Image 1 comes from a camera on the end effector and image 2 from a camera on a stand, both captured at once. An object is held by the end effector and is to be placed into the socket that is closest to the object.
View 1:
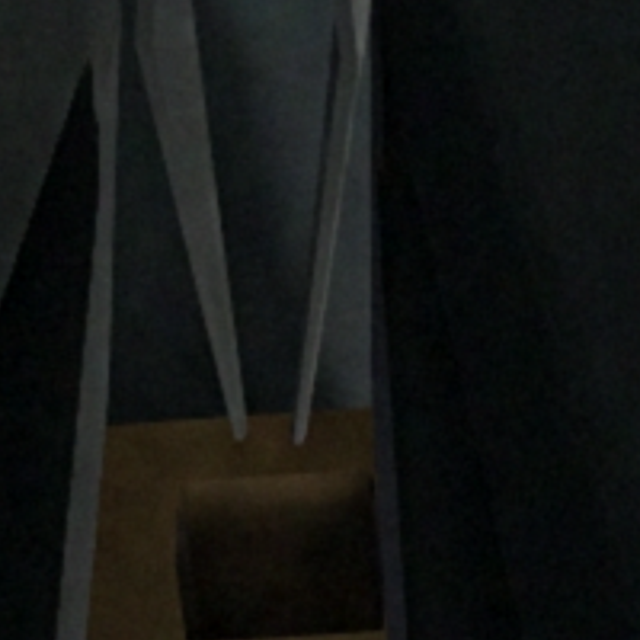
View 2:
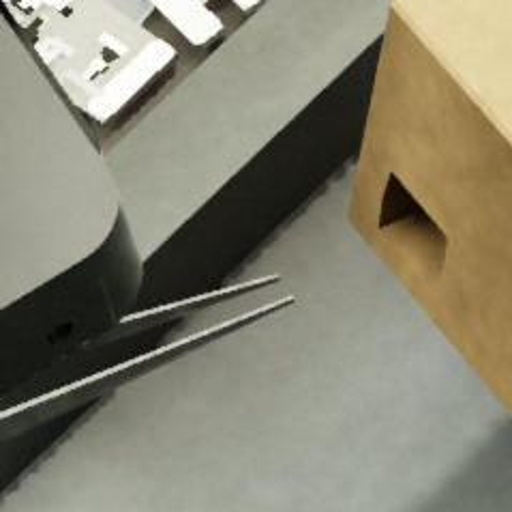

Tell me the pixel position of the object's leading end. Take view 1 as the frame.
[268, 433]
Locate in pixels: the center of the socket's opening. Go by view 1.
[279, 555]
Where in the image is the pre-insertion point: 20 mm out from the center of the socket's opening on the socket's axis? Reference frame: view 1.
[267, 409]
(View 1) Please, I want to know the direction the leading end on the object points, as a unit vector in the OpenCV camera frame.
[0.06, 0.45, 0.89]
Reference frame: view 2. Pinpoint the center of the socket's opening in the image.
[412, 233]
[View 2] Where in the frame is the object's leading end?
[285, 288]
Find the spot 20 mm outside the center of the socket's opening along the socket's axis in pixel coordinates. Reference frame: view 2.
[262, 298]
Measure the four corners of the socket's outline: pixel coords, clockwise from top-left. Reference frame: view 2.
[388, 167], [449, 239], [436, 298], [376, 226]
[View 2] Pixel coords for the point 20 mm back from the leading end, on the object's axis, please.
[129, 347]
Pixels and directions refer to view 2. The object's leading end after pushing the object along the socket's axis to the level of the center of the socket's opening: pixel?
[412, 232]
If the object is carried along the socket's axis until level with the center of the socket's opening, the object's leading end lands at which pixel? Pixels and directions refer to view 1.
[279, 556]
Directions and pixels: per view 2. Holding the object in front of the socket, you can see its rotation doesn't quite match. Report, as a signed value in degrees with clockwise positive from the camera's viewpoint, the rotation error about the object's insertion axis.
+9 degrees
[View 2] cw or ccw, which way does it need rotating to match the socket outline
ccw
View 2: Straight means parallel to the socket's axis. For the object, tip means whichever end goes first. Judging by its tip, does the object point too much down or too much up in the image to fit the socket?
down
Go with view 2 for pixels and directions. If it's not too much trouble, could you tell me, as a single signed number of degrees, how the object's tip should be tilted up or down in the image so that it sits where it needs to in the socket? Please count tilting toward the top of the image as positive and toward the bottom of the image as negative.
+2°
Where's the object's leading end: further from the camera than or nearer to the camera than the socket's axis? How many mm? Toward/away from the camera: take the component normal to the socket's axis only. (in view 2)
Nearer, 0.1 mm
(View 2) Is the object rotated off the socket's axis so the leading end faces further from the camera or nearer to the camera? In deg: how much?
Further, 1°
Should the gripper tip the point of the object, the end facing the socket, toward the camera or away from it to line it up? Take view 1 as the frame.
Toward the camera
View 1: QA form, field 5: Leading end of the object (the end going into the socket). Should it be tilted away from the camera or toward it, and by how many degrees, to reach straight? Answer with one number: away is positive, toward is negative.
-2°
